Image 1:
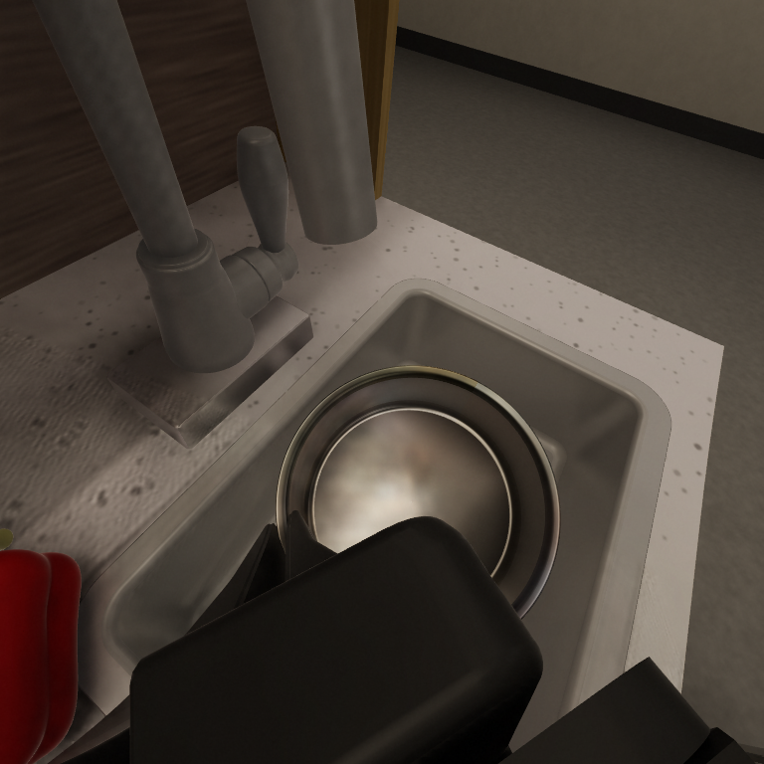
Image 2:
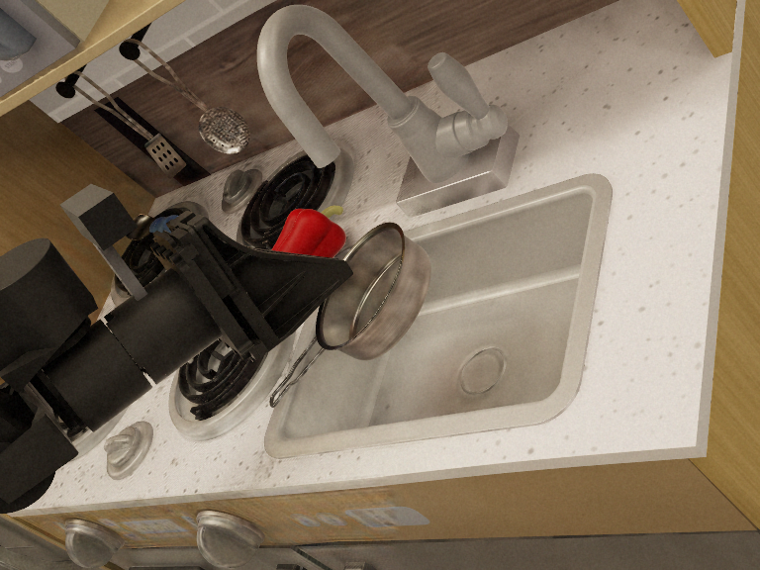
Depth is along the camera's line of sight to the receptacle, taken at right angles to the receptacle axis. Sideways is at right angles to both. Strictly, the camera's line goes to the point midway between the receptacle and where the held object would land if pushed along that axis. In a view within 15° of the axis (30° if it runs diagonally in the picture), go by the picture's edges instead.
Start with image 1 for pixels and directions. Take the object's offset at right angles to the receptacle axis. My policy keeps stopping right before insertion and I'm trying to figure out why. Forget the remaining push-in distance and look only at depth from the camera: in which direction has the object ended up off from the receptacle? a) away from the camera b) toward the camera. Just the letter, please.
b
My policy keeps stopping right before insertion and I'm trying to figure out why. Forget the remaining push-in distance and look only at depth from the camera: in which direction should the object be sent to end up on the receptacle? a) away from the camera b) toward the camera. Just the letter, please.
a
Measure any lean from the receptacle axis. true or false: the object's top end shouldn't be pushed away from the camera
false
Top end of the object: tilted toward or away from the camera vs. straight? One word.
toward
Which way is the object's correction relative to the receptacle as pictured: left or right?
Right
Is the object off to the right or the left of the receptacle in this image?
The left
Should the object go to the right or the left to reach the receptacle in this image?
The right
